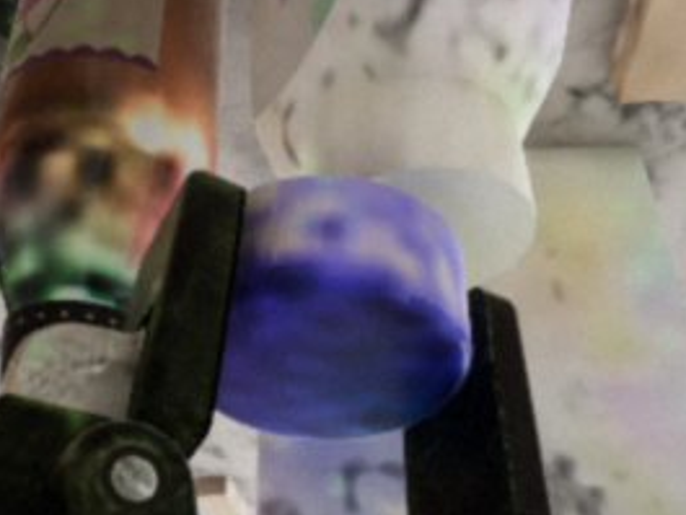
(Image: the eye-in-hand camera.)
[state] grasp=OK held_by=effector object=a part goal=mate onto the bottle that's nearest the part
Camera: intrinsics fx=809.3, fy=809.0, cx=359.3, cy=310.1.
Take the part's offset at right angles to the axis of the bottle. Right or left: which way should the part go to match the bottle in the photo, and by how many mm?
Right, 14 mm

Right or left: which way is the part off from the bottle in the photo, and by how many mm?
Left, 14 mm

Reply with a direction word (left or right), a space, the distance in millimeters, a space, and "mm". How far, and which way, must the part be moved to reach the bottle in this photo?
right 14 mm

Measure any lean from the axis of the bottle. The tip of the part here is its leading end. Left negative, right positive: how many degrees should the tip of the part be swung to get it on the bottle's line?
-3.1°

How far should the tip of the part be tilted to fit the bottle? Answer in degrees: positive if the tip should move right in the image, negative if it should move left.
-3.1°

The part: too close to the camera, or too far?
Too close

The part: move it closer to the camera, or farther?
Farther

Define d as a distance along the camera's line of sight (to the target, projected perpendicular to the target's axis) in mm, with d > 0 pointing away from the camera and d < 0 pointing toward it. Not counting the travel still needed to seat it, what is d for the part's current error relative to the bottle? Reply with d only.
-6

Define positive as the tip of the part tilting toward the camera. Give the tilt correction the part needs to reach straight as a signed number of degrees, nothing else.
7.1

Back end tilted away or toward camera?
toward
